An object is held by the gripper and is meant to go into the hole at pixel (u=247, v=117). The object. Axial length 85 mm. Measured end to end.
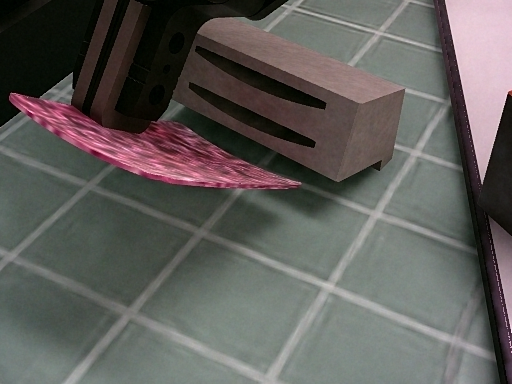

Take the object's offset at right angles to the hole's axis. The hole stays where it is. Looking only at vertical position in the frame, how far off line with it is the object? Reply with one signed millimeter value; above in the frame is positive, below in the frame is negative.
-12 mm

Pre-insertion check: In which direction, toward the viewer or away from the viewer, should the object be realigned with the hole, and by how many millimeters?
Toward the viewer, 5 mm

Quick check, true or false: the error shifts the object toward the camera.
False

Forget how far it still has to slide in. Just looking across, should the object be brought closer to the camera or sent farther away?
closer

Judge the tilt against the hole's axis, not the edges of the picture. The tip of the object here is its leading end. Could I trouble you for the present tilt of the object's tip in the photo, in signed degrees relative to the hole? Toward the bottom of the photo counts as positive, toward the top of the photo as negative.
+12.8°

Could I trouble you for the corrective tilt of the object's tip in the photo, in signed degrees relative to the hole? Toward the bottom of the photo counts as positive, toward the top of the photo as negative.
-12.8°

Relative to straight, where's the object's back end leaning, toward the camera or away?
It's leaning toward the camera.

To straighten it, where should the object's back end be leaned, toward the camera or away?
It should be leaned away from the camera.

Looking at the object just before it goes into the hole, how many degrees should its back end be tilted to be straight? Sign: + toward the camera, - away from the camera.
-13.6°
